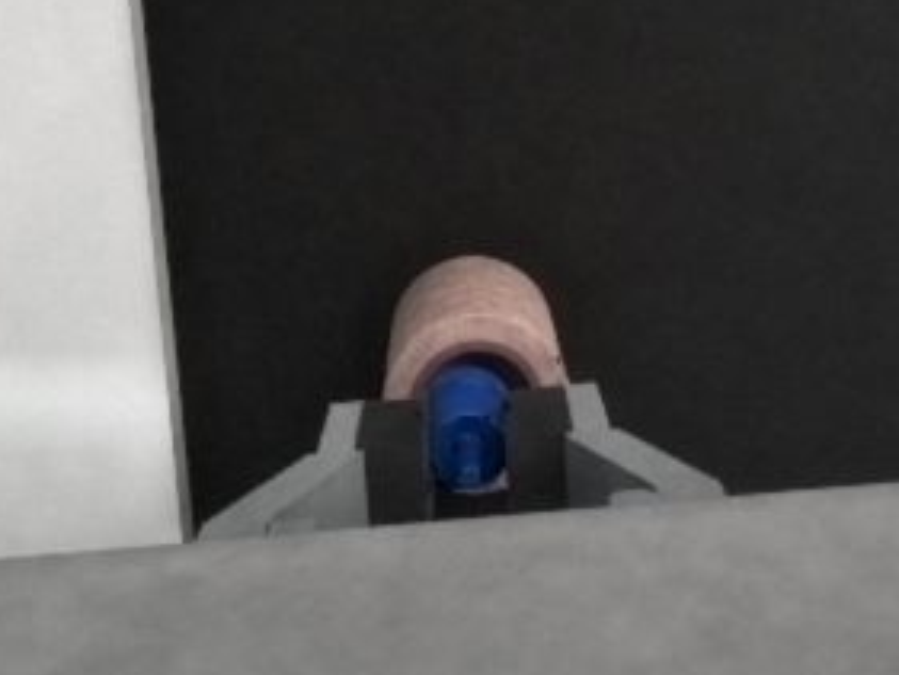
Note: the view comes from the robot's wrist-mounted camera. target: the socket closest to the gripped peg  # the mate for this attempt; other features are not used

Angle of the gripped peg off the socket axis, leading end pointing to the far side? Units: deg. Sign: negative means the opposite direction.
-1.4
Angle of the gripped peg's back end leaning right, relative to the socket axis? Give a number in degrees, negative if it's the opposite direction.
-0.8
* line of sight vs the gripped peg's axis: 27.4°
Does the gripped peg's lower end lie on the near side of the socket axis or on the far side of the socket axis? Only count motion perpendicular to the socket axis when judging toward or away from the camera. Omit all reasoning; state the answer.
near side
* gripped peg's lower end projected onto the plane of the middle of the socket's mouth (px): (466, 394)
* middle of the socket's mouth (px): (476, 405)
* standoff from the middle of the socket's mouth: 4 mm
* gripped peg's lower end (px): (466, 404)
